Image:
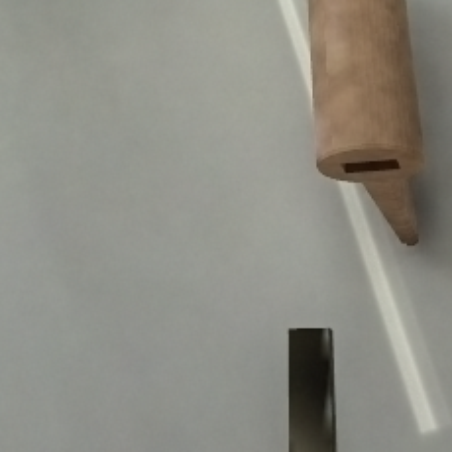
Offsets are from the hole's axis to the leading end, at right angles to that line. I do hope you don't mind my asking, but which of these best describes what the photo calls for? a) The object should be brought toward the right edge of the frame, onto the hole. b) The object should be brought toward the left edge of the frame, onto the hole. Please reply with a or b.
a
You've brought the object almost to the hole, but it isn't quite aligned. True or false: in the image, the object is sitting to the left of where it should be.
True
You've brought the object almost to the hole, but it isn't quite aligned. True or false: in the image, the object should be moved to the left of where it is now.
False
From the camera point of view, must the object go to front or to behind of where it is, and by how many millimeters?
To behind, 2.5 mm
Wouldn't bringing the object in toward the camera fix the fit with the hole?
No
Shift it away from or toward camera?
Away
